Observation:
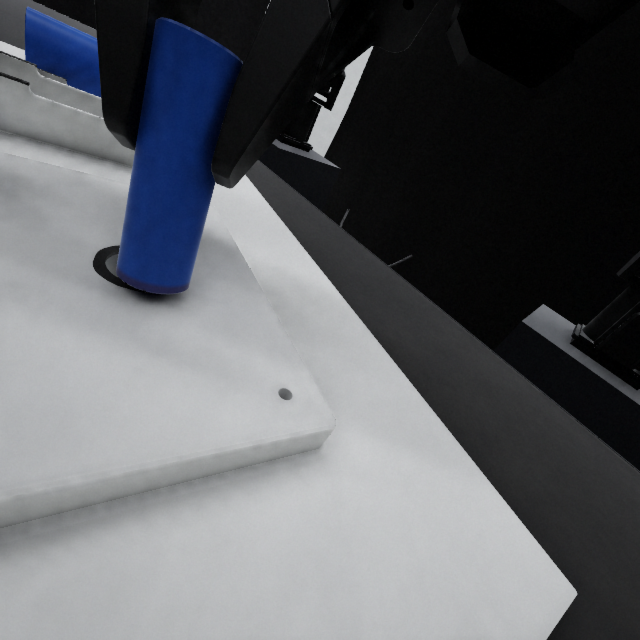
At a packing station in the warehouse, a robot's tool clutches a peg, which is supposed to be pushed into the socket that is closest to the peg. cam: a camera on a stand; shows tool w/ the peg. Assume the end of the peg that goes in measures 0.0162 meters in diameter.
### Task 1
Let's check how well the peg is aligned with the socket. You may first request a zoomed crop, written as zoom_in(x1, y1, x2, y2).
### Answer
zoom_in(0, 0, 380, 380)
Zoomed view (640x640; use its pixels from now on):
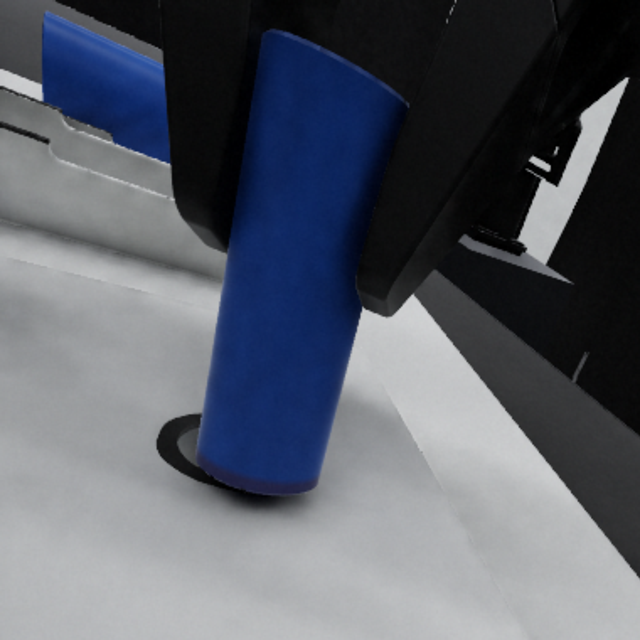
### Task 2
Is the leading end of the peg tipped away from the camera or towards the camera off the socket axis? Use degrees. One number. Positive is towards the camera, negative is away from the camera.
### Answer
9
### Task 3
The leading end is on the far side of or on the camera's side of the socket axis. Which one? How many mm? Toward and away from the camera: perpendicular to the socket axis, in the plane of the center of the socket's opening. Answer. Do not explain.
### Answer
camera's side, 8.2 mm
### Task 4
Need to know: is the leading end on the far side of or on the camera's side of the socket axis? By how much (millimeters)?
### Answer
camera's side, 8.2 mm
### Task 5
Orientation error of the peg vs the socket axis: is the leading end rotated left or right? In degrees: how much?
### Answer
0°
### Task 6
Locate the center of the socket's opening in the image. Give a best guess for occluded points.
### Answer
x=242, y=450
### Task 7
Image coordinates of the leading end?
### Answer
x=259, y=470
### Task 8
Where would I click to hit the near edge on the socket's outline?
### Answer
x=235, y=481
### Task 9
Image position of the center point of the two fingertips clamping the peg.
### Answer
x=306, y=280
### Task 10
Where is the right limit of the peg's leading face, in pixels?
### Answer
x=318, y=483
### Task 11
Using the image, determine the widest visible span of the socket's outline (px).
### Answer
127 px
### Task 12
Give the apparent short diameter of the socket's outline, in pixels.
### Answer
58 px
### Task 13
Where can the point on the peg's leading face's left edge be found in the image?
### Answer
x=195, y=457
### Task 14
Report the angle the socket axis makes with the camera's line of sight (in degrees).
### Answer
58°
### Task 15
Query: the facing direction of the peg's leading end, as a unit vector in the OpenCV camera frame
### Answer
[-0.37, 0.85, 0.37]
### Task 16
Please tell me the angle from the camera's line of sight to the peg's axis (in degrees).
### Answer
66°
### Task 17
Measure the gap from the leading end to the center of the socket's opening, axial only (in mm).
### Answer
2.3 mm
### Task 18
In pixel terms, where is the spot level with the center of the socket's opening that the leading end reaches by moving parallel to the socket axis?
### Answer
x=256, y=483
